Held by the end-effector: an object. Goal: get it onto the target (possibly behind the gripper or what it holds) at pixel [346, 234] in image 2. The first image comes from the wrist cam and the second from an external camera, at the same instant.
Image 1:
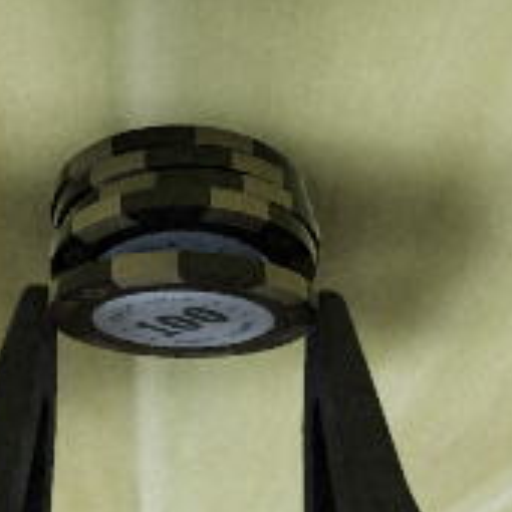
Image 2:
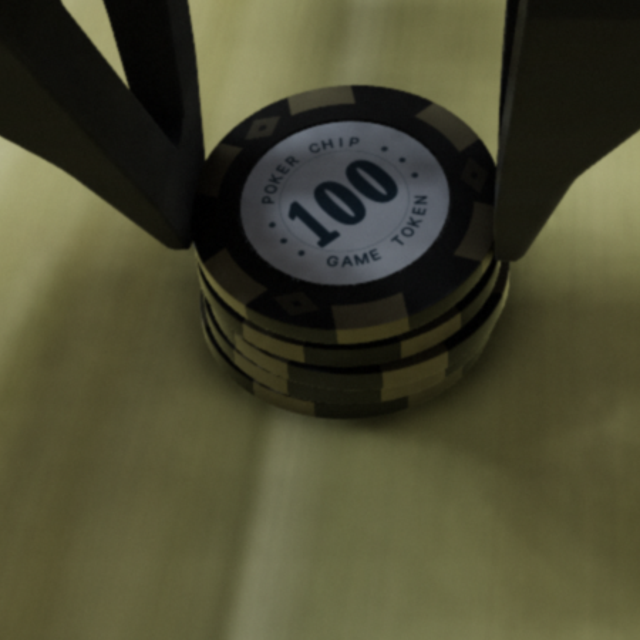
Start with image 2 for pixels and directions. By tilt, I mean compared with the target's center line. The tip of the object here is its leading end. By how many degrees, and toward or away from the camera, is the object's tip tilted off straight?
8 degrees, away from the camera.
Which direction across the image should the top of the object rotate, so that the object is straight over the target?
Right
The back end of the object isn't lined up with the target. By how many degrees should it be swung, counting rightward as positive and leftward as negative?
+2°
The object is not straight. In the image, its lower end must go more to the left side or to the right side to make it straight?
left
